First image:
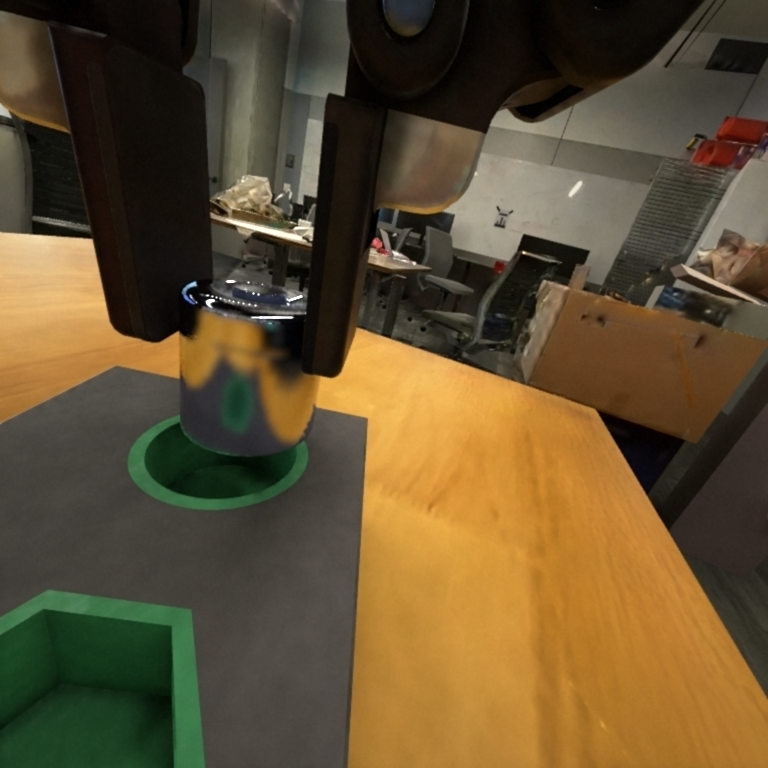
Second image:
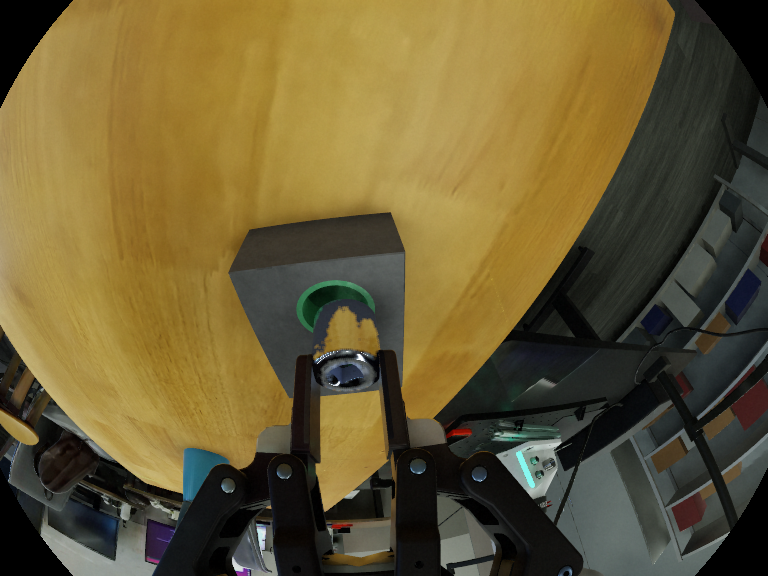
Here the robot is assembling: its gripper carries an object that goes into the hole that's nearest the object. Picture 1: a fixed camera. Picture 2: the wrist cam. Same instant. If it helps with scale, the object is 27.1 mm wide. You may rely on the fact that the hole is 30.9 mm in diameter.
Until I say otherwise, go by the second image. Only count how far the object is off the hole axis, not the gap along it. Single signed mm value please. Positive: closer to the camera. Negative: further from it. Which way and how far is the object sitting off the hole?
1.5

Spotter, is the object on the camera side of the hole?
Yes

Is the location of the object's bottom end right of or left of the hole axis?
right

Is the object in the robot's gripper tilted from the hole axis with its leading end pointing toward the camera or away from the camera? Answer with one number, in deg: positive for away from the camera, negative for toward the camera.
0
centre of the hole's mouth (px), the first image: (227, 449)
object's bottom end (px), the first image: (250, 420)
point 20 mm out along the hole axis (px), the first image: (233, 369)
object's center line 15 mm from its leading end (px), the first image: (256, 357)
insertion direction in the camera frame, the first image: [-0.24, 0.89, 0.39]
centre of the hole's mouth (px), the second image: (335, 311)
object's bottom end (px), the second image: (345, 321)
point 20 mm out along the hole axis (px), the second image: (336, 345)
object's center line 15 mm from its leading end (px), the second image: (345, 348)
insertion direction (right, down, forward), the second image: [-0.13, -0.63, 0.77]
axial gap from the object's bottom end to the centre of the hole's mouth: 8.1 mm
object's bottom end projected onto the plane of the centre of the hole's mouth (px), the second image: (344, 309)
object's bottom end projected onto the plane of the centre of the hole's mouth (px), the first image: (247, 450)
